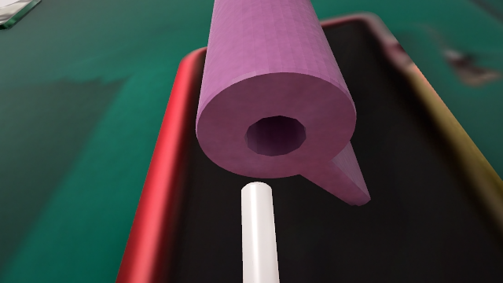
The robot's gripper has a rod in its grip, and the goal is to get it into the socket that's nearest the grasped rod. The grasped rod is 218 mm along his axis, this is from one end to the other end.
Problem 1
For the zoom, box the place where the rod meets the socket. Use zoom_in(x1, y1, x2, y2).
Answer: zoom_in(150, 70, 340, 260)
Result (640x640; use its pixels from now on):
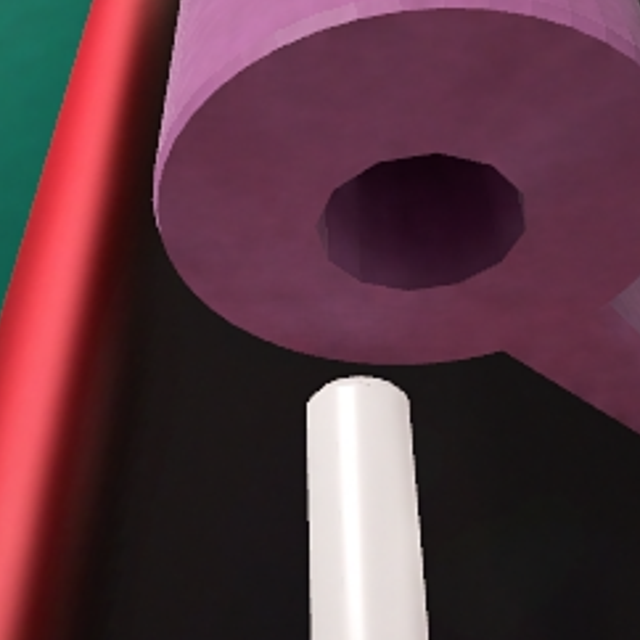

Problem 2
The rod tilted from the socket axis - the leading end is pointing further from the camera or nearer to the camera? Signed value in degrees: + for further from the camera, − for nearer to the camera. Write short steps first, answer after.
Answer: If it were straight, the rod would be seen about 61° from end-on
It's seen about 70° from end-on
Its tail end leans 70 - 61 = 9° further from the camera, so its leading end points nearer to the camera
Answer: -9

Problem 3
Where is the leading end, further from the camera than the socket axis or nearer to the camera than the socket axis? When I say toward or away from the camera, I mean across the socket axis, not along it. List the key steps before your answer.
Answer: Leading end at (357, 389), socket at (421, 228)
Gap along the axis ≈ 3.2 mm
Pushed straight in, it lands at (354, 331)
Its miss has a component of 97.6 px further from the camera
Scale that way ≈ 13.15 px/mm
Offset = 97.6 / 13.15 = 7.4 mm
Answer: Further
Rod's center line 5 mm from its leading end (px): (362, 499)
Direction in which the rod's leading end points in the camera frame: [-0.04, -0.86, 0.50]
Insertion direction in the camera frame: [-0.03, -0.77, 0.64]
